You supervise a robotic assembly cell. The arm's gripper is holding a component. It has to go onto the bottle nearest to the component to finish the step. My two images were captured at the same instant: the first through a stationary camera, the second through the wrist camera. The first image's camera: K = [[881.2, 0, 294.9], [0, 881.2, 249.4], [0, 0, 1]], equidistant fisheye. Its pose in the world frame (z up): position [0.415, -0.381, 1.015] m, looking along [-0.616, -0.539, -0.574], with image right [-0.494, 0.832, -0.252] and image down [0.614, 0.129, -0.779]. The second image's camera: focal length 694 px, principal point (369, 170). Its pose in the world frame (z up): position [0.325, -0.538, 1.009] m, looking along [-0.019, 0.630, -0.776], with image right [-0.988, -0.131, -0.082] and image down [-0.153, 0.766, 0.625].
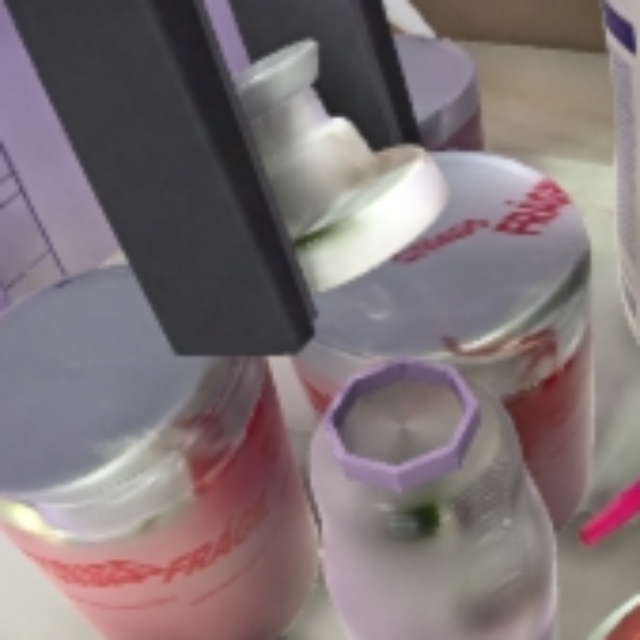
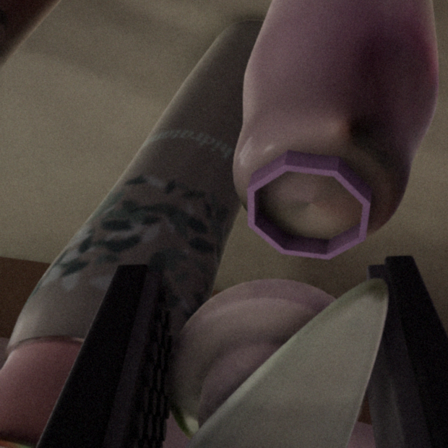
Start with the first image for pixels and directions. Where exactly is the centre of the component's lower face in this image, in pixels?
(353, 243)

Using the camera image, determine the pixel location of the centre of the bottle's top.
(399, 410)

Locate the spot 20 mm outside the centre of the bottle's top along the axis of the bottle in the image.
(376, 323)

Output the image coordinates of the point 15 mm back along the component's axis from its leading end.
(299, 152)

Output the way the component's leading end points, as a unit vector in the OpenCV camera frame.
[0.50, 0.83, 0.25]

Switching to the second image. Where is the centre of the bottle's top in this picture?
(308, 215)

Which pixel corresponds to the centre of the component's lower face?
(274, 362)

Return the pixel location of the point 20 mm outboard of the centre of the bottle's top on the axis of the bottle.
(291, 290)

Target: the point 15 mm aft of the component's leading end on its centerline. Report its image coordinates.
(269, 420)

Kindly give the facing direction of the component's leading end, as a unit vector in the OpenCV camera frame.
[-0.09, -0.29, 0.95]

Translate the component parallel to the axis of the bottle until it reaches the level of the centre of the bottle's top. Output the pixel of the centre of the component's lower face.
(307, 215)

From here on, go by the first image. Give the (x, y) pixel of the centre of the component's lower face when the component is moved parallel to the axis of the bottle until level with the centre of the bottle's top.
(398, 411)

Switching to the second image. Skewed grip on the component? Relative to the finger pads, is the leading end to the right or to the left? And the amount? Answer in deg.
3° right

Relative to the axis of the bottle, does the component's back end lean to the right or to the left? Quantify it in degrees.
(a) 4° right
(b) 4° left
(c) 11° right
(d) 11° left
a

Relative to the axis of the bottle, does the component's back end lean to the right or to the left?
right

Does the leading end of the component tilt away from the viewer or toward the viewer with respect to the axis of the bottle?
away

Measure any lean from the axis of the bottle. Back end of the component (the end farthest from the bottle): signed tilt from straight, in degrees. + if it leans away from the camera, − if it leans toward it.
-24°
